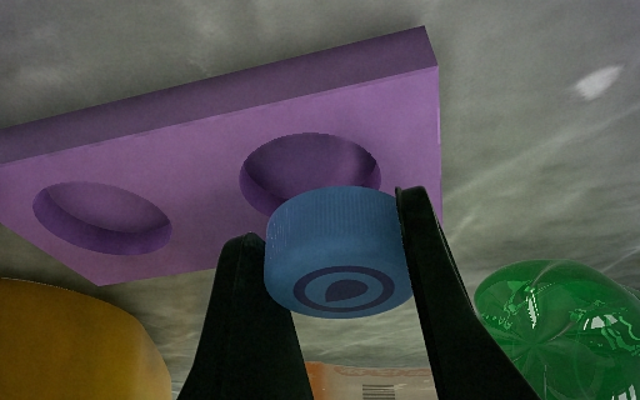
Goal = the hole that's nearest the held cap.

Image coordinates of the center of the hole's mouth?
(310, 185)

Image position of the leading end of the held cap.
(340, 233)

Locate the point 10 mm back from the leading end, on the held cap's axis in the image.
(342, 273)

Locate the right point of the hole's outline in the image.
(381, 182)

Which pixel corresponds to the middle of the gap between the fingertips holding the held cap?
(345, 249)

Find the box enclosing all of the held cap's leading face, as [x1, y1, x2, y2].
[267, 185, 414, 270]

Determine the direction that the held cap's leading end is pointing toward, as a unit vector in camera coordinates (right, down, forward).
[-0.01, -0.78, 0.63]

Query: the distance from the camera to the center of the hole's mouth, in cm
10.2 cm

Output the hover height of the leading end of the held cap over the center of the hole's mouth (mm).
15 mm

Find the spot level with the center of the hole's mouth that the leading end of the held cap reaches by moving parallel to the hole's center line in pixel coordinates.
(337, 183)

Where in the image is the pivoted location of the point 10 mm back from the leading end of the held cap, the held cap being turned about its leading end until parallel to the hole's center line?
(343, 273)

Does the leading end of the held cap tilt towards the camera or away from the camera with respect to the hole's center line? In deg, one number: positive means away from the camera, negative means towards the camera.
1

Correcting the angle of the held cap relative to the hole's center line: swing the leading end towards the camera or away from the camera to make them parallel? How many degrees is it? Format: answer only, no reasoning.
towards, 1 deg

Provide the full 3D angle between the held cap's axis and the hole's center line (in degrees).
1 deg
